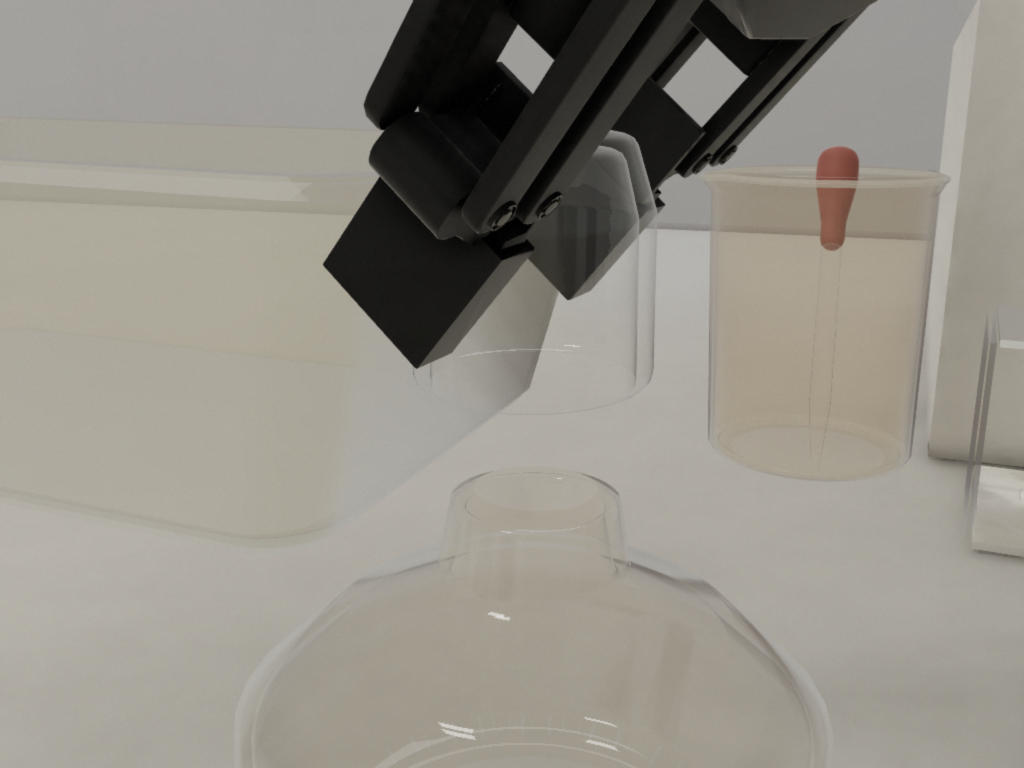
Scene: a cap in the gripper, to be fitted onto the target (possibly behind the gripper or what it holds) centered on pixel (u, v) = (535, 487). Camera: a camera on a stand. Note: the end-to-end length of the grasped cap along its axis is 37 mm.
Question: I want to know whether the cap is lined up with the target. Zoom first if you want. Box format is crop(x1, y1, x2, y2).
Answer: crop(320, 170, 780, 630)
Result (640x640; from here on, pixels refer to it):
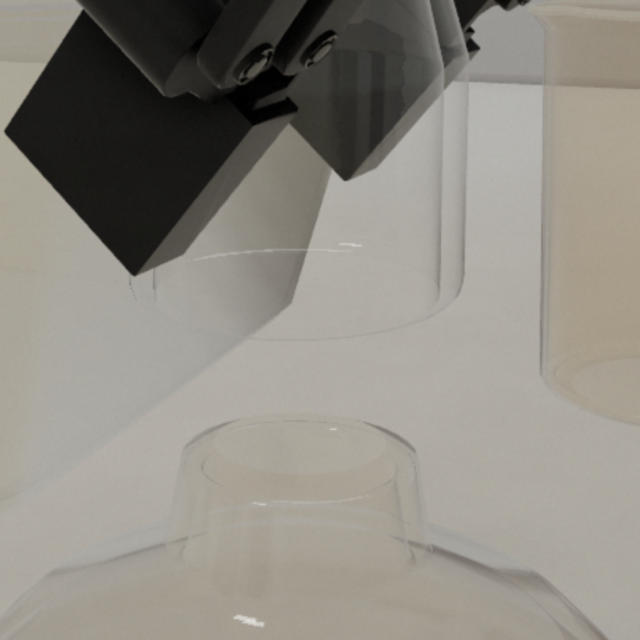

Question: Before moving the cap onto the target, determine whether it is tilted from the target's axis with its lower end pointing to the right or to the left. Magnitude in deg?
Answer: 1° right

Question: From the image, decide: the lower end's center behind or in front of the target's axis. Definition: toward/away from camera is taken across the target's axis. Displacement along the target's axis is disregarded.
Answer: behind

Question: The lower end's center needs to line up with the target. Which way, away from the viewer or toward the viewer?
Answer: toward
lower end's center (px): (296, 296)
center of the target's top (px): (299, 441)
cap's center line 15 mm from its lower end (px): (294, 152)
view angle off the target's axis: 69°
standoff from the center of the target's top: 15.0 mm
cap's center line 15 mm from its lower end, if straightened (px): (298, 152)
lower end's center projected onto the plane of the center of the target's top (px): (295, 433)
